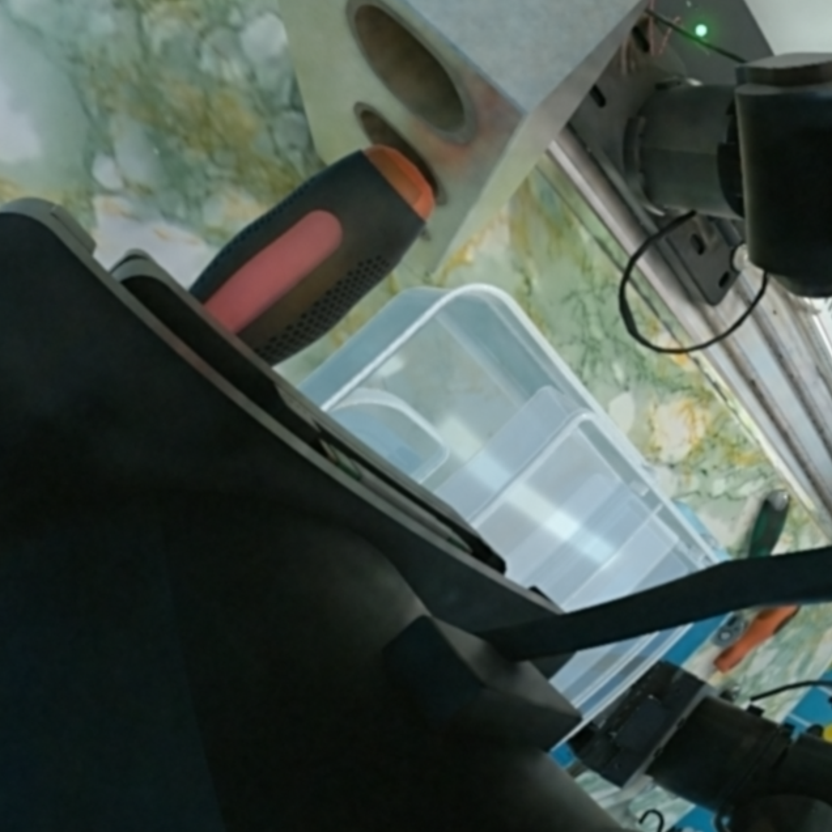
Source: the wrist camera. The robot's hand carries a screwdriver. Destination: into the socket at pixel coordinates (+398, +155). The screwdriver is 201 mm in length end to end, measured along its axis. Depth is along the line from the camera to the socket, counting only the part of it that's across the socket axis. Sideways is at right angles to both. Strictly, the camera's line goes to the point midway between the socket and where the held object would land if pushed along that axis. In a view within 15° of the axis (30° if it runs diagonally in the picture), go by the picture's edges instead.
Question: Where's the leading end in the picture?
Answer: x=415, y=167
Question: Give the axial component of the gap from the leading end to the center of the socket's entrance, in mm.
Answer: 3
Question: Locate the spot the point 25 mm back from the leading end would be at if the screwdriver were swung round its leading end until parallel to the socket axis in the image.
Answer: x=331, y=241
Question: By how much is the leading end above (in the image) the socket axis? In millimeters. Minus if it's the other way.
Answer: -5
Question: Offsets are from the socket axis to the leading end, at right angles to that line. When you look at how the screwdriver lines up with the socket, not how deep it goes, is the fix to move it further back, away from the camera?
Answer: Yes
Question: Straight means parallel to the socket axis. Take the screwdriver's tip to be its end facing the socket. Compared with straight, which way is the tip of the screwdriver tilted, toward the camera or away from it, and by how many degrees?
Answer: Toward the camera, 12°
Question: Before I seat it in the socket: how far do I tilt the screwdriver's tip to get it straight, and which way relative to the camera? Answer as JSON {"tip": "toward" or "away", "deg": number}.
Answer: {"tip": "away", "deg": 12}
